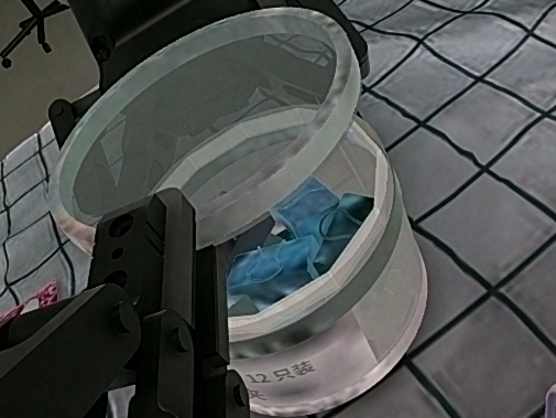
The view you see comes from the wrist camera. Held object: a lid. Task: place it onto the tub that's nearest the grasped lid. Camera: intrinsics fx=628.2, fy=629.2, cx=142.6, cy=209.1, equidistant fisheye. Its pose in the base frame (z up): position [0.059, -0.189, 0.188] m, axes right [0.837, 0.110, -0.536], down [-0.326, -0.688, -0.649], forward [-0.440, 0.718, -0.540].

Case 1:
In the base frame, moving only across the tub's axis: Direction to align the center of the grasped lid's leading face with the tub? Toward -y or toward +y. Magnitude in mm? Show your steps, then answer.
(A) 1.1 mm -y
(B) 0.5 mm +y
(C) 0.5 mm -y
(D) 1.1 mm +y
Move to the right ≈ -0.3 mm, along [0.93, 0.37, 0.00]
Move further from the camera ≈ 1.3 mm, along [-0.37, 0.93, 0.00]
y: -0.3 × 0.37 + 1.3 × 0.93 = 1.1 mm
Answer: D

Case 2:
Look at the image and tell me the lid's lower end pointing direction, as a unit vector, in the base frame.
[-0.01, -0.01, -1.00]

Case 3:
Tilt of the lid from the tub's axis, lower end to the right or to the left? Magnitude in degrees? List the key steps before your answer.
Lower end at [202, 131]
10 mm back along its center line: [186, 106]
If it were straight, that would be at [185, 107]
The difference has a component of 0.6 px to the right
At about 3.39 px/mm, that's 0.6 / 3.39 = 0.2 mm
Its rear end leans asin(0.2 / 10) = 1° that way, so its lower end points to the left
Answer: Left, 1°

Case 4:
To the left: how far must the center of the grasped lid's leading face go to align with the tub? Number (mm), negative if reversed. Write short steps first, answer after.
Lower end at [202, 131], tub at [249, 203]
Gap along the axis ≈ 33.9 mm
Pushed straight on, it lands at [251, 204]
Its miss has a component of 0.9 px to the right
Scale that way ≈ 2.99 px/mm
Offset = 0.9 / 2.99 = 0.3 mm
Answer: 0.3

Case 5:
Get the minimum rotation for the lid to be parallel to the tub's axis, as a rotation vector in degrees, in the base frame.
[1, -1, 0]

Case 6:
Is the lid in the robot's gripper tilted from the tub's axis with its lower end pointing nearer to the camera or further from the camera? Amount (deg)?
0°

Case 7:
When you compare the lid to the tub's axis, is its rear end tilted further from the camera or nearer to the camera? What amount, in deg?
0°

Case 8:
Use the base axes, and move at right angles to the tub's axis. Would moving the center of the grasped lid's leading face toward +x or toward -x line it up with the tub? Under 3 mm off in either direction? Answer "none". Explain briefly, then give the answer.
Move to the right ≈ -0.3 mm, along [0.93, 0.37, 0.00]
Move further from the camera ≈ 1.3 mm, along [-0.37, 0.93, 0.00]
x: -0.3 × 0.93 + 1.3 × -0.37 = -0.8 mm
Answer: none

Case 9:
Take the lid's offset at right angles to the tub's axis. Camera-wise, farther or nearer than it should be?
Nearer

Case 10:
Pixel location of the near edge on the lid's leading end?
[262, 220]

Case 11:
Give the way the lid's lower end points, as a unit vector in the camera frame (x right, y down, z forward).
[0.52, 0.66, 0.54]
